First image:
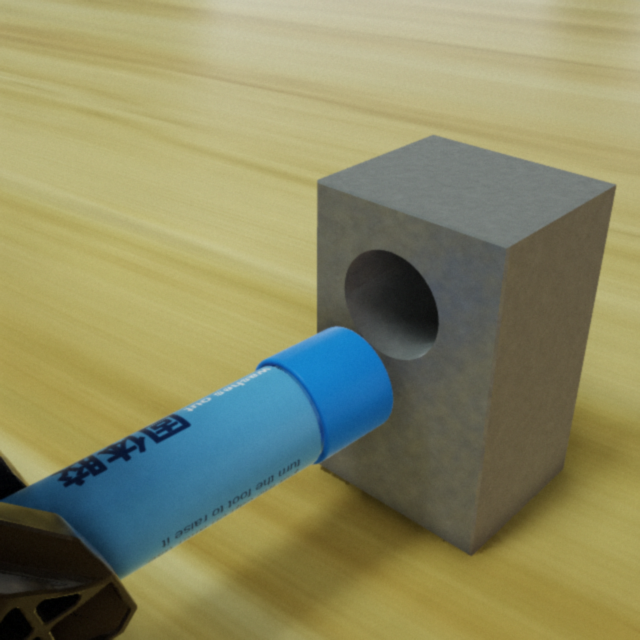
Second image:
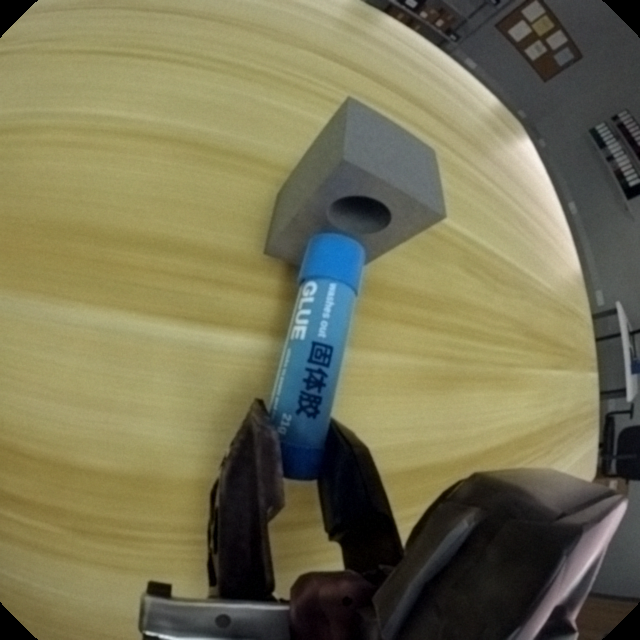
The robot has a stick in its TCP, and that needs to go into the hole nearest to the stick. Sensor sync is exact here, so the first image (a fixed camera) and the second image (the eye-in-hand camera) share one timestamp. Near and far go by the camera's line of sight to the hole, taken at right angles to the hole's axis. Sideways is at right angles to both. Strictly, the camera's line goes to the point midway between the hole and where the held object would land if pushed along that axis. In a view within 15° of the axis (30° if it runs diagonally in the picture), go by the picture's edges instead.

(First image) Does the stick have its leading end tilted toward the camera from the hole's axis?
yes
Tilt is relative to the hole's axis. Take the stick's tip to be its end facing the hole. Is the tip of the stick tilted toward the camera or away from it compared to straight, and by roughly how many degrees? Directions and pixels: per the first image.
Toward the camera, 6°
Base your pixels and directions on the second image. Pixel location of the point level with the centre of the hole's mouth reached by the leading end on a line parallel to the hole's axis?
x=338, y=231
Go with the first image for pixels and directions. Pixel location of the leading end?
x=355, y=375
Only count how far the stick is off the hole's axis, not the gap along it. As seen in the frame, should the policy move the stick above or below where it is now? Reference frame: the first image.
Above
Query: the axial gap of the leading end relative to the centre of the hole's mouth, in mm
10.6 mm
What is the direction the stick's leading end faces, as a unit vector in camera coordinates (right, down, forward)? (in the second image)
[0.22, -0.93, 0.29]
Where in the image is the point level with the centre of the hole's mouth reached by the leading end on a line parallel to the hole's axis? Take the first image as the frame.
x=383, y=358
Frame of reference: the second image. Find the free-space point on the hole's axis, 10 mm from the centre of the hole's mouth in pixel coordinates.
x=358, y=235
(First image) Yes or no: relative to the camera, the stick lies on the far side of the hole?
Yes
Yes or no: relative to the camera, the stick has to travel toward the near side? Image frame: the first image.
Yes
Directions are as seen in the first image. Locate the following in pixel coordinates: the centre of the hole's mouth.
x=389, y=305
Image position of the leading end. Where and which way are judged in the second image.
x=337, y=249
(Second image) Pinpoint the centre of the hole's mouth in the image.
x=359, y=216
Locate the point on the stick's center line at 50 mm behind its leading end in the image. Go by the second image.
x=312, y=355
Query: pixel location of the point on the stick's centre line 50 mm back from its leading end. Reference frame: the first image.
x=179, y=473
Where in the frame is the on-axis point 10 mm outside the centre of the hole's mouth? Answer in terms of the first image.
x=362, y=321
